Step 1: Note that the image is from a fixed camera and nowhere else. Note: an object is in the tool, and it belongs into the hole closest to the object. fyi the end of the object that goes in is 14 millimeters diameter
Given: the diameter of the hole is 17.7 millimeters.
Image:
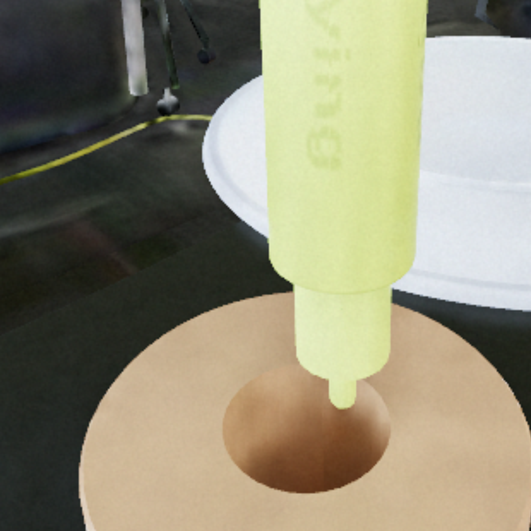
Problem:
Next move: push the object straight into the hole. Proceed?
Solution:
Not yet. Swing the object's tail end 2 degrees closer to the camera, pivoting on its bottom. Shift the object 4 mm left. Then slide it straight in.
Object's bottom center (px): [342, 405]
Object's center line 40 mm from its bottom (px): [341, 32]
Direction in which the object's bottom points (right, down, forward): [0.02, 0.93, 0.37]
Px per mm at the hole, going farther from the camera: 7.3
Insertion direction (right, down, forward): [0.03, 0.92, 0.40]
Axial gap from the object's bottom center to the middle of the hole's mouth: 2 mm
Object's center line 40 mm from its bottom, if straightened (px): [340, 36]
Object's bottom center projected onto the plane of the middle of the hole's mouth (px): [342, 416]
